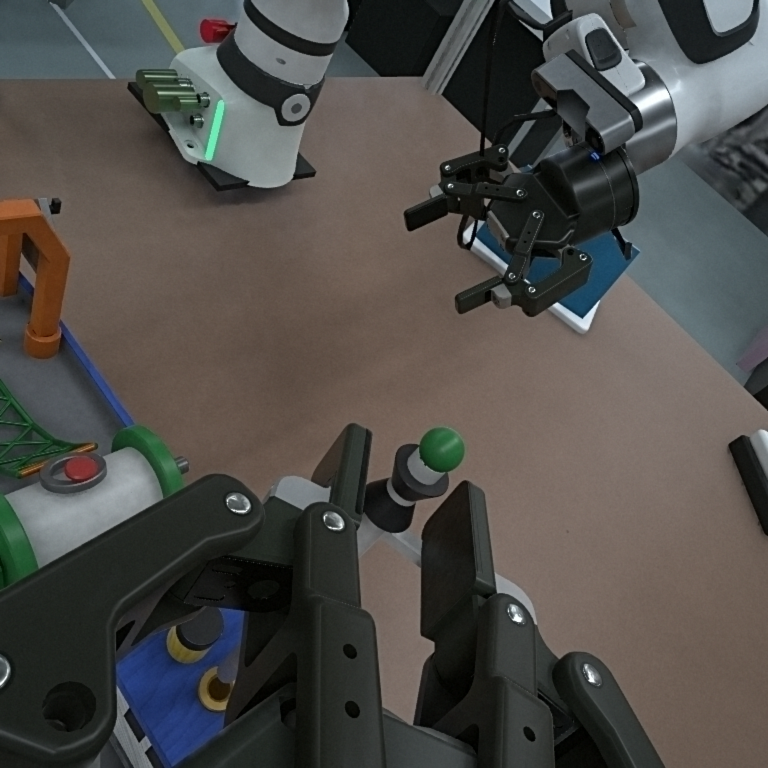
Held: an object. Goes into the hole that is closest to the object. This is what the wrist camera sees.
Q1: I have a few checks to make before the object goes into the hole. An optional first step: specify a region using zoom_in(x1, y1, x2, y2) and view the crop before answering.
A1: zoom_in(160, 640, 260, 740)
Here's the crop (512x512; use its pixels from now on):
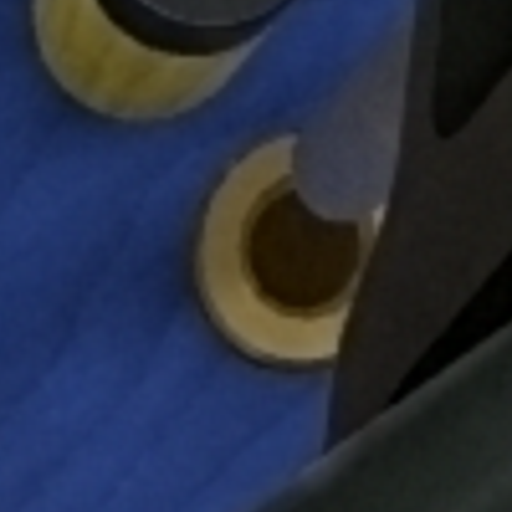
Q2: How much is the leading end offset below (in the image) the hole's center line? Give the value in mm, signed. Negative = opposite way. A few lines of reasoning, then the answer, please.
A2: Leading end at x=334, y=173, hole at x=308, y=244
Gap along the axis ≈ 12.4 mm
Pushed straight in, it lands at x=287, y=222
Its miss has a component of 19.3 px up in the image
Scale that way ≈ 14.14 px/mm
Offset = 19.3 / 14.14 = 1.4 mm
Answer: -1.4
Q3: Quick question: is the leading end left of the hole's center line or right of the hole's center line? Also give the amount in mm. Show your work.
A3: Leading end at x=334, y=173, hole at x=308, y=244
Gap along the axis ≈ 12.4 mm
Pushed straight in, it lands at x=287, y=222
Its miss has a component of 23.9 px left
Scale that way ≈ 13.1 px/mm
Offset = 23.9 / 13.1 = 1.8 mm
Answer: 1.8 mm left
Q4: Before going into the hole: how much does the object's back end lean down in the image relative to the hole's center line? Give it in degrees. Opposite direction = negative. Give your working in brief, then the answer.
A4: Leading end at x=334, y=173
10 mm back along its center line: x=383, y=122
If it were straight, that would be at x=374, y=132
The difference has a component of 11.1 px up in the image
At about 14.68 px/mm, that's 11.1 / 14.68 = 0.8 mm
Its back end leans asin(0.8 / 10) = 5° that way, so its leading end points down in the image
Answer: -5
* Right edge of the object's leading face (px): x=382, y=182
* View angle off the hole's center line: 21°
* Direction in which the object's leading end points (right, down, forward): [-0.50, 0.63, 0.60]
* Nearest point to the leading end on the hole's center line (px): x=355, y=197
